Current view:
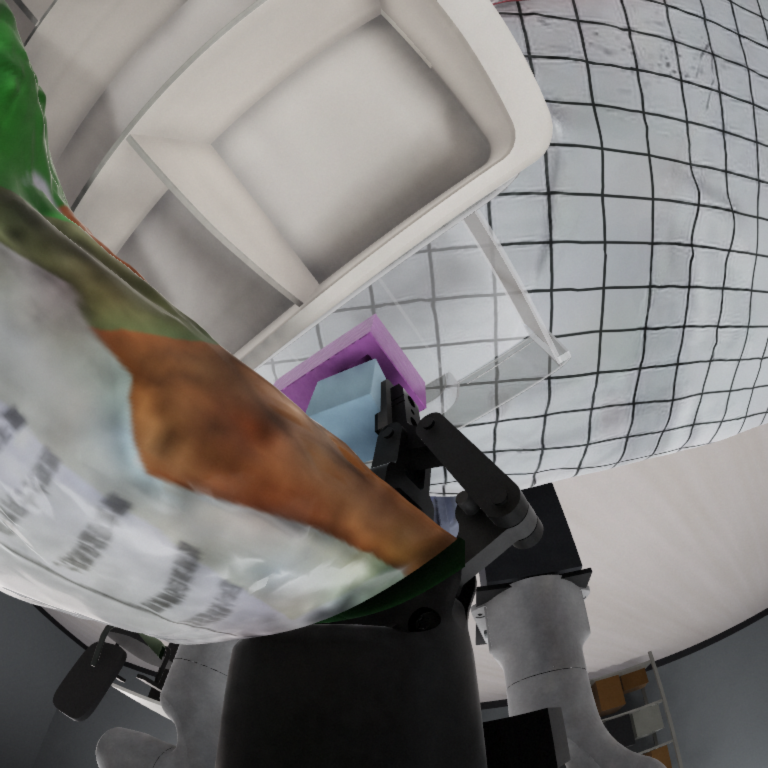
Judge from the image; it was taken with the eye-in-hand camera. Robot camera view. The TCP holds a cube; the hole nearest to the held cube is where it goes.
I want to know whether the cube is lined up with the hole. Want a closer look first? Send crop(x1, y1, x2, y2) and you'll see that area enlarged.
crop(280, 260, 460, 440)
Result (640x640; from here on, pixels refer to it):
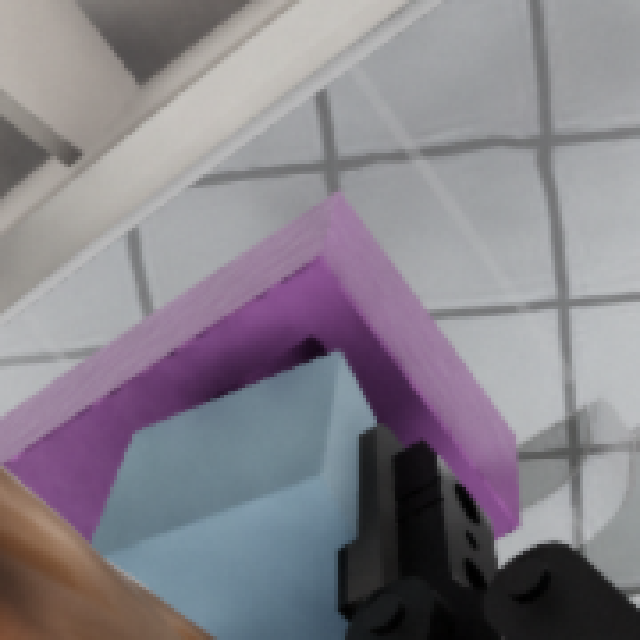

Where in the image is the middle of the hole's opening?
[288, 479]

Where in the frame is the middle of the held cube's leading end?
[286, 483]

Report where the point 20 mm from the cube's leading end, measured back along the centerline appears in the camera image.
[271, 558]

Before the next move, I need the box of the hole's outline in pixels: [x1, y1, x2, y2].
[130, 333, 447, 609]

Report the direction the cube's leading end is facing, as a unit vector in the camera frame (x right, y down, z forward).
[0.05, -0.50, 0.87]

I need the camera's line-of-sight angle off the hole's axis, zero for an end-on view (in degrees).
30.6

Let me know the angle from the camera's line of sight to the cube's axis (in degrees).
32.2

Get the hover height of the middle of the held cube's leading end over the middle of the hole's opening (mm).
8.3

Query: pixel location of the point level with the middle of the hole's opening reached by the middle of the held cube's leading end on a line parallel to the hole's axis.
[292, 457]

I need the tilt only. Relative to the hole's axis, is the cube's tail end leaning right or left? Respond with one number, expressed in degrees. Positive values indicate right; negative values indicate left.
1.4

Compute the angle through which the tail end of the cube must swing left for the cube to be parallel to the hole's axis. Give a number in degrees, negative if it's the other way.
1.4

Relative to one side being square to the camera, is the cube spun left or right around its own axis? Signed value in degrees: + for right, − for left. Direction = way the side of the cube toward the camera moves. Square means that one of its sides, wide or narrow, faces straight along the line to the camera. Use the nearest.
-35.8

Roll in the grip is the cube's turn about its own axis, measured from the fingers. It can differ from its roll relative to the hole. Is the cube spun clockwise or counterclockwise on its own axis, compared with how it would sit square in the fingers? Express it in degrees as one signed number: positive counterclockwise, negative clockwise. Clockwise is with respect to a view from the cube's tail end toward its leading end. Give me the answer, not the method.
-9.4

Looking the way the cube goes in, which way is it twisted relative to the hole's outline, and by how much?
Clockwise, 10.1°

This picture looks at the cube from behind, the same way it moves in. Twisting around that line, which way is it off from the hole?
Clockwise.

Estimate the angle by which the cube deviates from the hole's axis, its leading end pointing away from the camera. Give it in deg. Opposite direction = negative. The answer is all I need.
-1.4

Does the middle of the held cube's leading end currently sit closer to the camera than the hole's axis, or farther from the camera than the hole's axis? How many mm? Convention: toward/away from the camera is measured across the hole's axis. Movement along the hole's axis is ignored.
4.1 mm closer
